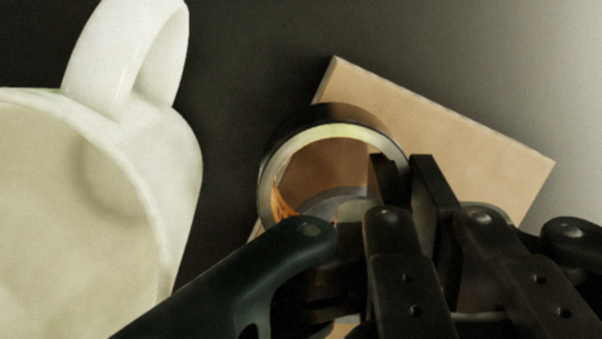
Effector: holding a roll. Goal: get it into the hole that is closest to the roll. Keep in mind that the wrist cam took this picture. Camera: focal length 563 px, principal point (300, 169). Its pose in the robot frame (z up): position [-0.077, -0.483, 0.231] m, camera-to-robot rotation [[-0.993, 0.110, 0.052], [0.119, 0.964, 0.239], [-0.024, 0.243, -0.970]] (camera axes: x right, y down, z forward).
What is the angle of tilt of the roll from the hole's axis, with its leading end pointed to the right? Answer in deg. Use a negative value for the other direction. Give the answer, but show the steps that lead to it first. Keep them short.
Leading end at (330, 170)
20 mm back along its center line: (333, 191)
If it were straight, that would be at (331, 186)
The difference has a component of 1.0 px to the right
At about 3.3 px/mm, that's 1.0 / 3.3 = 0.3 mm
Its tail end leans asin(0.3 / 20) = 1° that way, so its leading end points to the left
=> -1

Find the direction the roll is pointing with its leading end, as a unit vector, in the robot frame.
[0.02, -0.09, -1.00]

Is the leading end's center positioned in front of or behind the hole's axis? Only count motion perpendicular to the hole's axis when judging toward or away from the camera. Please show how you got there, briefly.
Leading end at (330, 170), hole at (350, 257)
Gap along the axis ≈ 13.1 mm
Pushed straight in, it lands at (329, 161)
Its miss has a component of 98.3 px toward the viewer
Scale that way ≈ 2.59 px/mm
Offset = 98.3 / 2.59 = 38.0 mm
=> In front

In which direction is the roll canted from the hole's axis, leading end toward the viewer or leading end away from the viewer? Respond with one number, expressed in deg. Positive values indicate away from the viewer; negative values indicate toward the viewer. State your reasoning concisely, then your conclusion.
If it were straight, the roll would be seen about 14° from end-on
It's seen about 19° from end-on
Its tail end leans 19 - 14 = 5° away from the viewer, so its leading end points toward the viewer
=> -5

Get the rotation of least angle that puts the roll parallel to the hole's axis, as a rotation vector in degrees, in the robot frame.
[5, 1, 0]

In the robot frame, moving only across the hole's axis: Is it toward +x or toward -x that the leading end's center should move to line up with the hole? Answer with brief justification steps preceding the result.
Move to the right ≈ 2.8 mm, along [-1.00, -0.03, 0.00]
Move away from the viewer ≈ 37.9 mm, along [-0.03, 1.00, 0.00]
x: 2.8 × -1.0 + 37.9 × -0.03 = -3.9 mm
=> -x

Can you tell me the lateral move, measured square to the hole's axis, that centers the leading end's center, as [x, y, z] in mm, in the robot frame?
[-3.8, 37.8, 0.0]
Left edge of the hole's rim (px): (285, 265)
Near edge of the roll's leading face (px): (320, 101)
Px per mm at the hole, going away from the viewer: 2.5
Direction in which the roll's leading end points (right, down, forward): [0.00, -0.33, 0.94]
